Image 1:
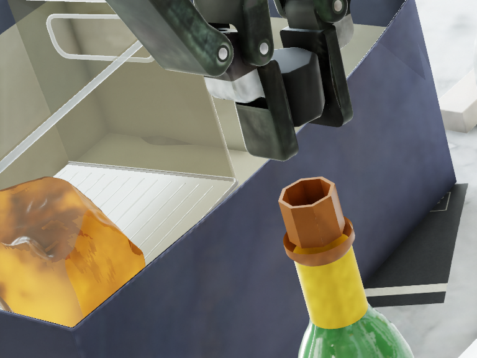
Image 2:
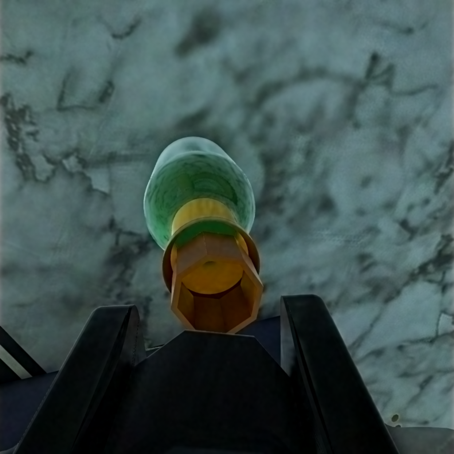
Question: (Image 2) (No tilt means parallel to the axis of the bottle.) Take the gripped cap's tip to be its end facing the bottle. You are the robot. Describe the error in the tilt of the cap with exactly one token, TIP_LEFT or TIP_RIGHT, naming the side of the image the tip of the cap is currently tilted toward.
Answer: TIP_RIGHT

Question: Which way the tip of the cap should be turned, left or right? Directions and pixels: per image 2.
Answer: It should be turned to the left.

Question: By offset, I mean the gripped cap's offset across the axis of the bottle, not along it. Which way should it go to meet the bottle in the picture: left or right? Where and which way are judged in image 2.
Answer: Right

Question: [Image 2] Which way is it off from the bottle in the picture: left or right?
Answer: Left

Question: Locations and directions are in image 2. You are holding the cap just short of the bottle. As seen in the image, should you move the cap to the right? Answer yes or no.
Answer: Yes

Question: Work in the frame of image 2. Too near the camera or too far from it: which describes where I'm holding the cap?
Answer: Too far from it.
